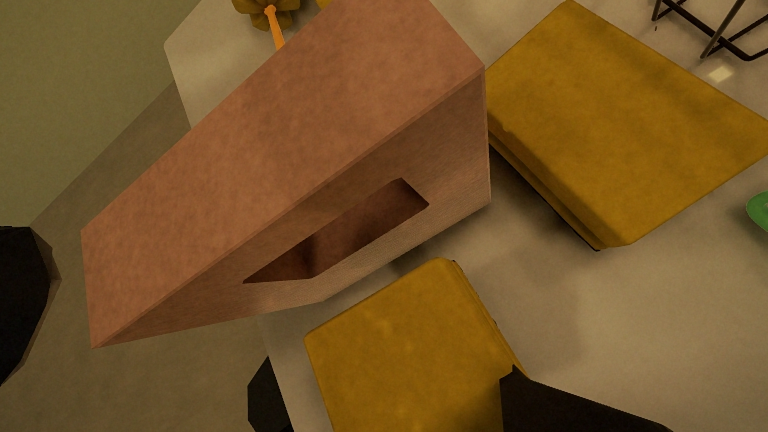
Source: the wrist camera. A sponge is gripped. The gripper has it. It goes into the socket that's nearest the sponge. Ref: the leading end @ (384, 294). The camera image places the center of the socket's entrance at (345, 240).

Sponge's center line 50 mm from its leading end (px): (446, 422)
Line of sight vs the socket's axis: 72°
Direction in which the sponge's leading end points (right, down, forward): [-0.44, -0.81, 0.38]
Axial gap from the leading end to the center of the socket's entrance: 22.1 mm
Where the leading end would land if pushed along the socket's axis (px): (363, 249)
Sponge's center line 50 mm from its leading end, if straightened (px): (444, 419)
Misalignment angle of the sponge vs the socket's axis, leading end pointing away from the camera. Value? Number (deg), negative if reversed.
+3
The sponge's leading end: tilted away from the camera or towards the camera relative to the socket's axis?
Away
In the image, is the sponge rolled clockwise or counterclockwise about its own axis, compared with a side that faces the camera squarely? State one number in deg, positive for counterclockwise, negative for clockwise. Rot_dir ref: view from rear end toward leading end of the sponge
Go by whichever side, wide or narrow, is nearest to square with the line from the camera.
+21
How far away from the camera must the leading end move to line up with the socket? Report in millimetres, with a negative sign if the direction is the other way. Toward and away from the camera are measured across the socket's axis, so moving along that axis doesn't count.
-23.2
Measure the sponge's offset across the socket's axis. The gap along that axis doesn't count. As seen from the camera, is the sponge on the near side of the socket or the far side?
far
